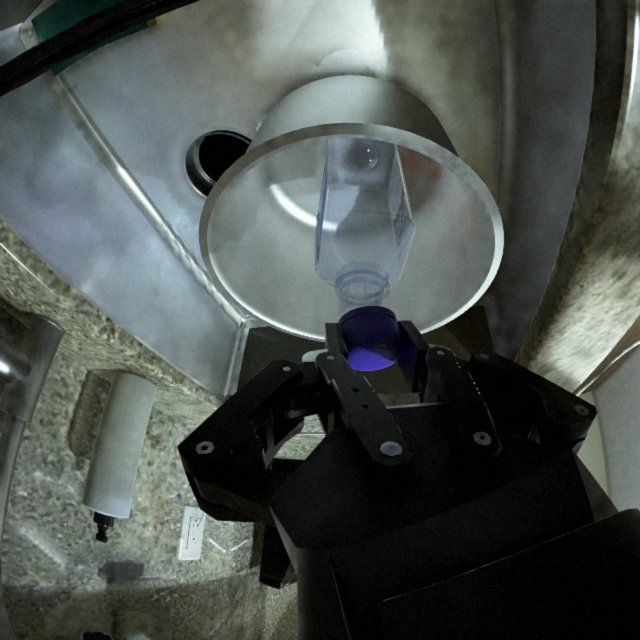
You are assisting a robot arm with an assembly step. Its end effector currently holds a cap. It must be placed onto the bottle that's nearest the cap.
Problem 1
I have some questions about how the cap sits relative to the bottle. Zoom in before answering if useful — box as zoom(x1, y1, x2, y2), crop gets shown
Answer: zoom(320, 280, 420, 380)
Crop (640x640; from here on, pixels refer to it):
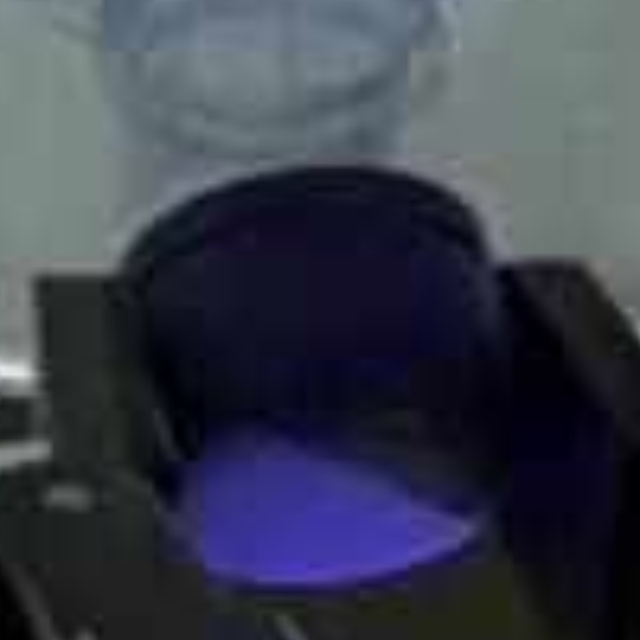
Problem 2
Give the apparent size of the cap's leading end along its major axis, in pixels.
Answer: 378
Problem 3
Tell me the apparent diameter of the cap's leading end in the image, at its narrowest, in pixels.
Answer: 200
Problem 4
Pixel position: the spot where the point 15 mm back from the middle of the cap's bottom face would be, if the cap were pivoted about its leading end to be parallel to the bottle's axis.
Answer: (301, 435)
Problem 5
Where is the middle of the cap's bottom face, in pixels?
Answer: (301, 275)
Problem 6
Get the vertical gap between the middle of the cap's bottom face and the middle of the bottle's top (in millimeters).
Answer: 2.7
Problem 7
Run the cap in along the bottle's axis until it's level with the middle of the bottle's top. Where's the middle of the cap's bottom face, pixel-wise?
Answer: (301, 248)
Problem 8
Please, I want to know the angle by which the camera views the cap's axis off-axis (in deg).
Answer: 58.1
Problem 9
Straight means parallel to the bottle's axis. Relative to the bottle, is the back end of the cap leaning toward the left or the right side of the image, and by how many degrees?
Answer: Toward the right side, 7.2 degrees
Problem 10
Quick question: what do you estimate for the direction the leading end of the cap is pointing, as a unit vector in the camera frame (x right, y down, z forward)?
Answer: [-0.05, -0.83, 0.55]
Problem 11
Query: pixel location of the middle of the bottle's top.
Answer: (270, 250)
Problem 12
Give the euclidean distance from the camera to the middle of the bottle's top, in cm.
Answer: 17.6 cm
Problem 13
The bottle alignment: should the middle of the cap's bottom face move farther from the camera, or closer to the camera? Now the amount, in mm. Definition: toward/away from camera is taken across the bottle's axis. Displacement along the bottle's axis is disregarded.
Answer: 0.2 mm farther
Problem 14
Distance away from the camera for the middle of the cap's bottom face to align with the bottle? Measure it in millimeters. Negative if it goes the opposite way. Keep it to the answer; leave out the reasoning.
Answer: 0.2
